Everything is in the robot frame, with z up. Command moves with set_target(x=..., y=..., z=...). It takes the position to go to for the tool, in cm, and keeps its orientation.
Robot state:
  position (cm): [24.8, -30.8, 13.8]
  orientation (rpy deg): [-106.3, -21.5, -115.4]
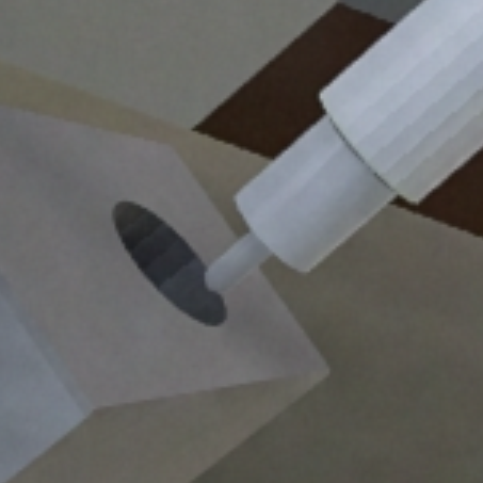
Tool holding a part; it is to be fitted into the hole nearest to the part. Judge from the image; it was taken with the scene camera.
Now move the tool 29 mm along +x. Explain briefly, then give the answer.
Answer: Now at [24.8, -30.8, 13.8]
Move by [2.9, 0.0, 0.0]
x: 24.8 + 2.9 = 27.7
y: -30.8 + 0.0 = -30.8
z: 13.8 + 0.0 = 13.8
Answer: set_target(x=27.7, y=-30.8, z=13.8)
